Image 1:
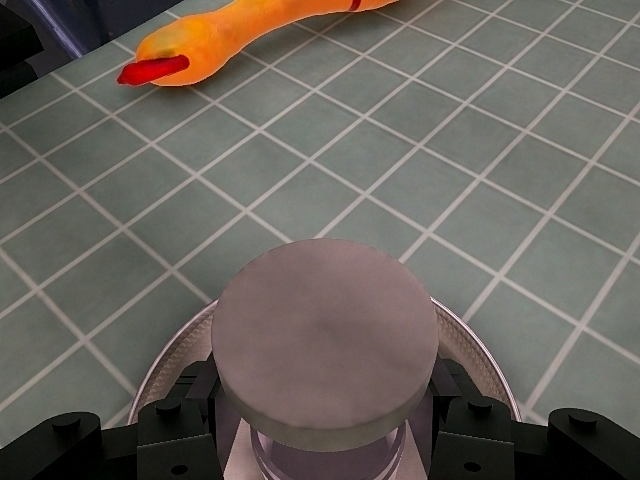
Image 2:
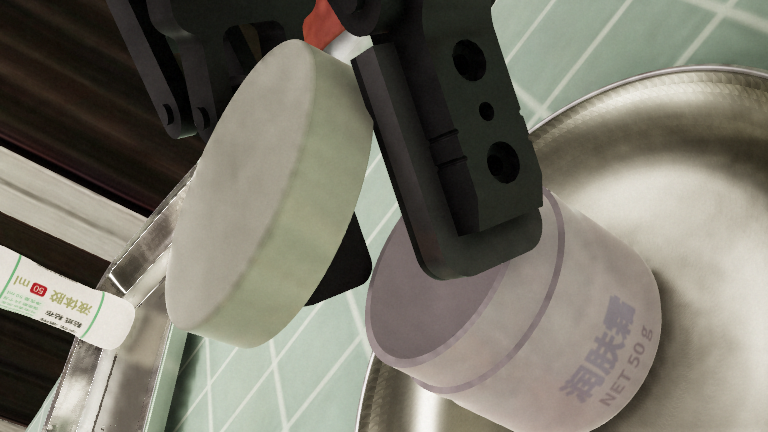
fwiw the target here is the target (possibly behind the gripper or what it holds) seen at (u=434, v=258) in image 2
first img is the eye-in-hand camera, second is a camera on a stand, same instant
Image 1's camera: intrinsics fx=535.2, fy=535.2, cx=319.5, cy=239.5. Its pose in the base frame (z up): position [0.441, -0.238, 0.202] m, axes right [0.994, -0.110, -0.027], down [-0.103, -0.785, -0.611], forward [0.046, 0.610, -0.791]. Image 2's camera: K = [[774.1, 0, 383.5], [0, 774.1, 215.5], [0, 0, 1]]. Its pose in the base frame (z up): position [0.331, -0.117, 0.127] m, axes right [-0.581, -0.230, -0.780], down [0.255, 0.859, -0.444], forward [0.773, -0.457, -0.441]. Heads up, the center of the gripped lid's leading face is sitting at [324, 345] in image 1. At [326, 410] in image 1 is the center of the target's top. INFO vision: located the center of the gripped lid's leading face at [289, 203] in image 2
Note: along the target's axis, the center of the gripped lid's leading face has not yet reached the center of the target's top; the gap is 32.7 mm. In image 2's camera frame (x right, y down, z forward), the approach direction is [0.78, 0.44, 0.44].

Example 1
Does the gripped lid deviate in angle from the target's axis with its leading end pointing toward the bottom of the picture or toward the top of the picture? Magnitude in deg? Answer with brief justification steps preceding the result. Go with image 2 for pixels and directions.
Leading end at [289, 203]
10 mm back along its center line: [238, 182]
If it were straight, that would be at [240, 177]
The difference has a component of 5.6 px toward the bottom of the picture
At about 5.84 px/mm, that's 5.6 / 5.84 = 1.0 mm
Its back end leans asin(1.0 / 10) = 6° that way, so its leading end points toward the top of the picture
So: up, 6°
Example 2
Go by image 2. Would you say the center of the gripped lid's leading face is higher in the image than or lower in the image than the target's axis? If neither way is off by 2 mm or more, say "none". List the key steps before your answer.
Leading end at [289, 203], target at [434, 258]
Gap along the axis ≈ 32.7 mm
Pushed straight on, it lands at [428, 279]
Its miss has a component of 20.7 px toward the bottom of the picture
Scale that way ≈ 5.08 px/mm
Offset = 20.7 / 5.08 = 4.1 mm
So: lower
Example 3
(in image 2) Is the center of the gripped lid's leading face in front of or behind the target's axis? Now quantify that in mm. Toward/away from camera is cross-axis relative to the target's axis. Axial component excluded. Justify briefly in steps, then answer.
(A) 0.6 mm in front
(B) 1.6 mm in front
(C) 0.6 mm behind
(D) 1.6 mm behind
Image 2: leading end at [289, 203], target at [434, 258]
Image 1: leading end at [324, 345], target at [326, 410]
Let g be the gap along the axis, d the offset away from image 2's camera, and s the offset downward in image 2
s ≈ 4.1 mm
In image 2 it looks 27.1 mm out along the axis: 0.86 g + 0.51 d - 0.01 s = 27.1
In image 1 it looks 0.2 mm across the axis (right is positive): 0.91 d + 0.41 s = 0.2
Solving: g = 32.5 mm, d = -1.6 mm
So: B
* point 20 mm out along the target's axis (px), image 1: [325, 383]
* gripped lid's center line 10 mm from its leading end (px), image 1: [324, 322]
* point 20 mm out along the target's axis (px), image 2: [354, 213]
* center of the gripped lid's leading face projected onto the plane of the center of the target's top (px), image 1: [326, 396]
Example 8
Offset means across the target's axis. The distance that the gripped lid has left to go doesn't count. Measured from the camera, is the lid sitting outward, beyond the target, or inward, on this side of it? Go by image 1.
Outward
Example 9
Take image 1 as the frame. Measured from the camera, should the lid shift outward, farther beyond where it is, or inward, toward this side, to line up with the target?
Inward
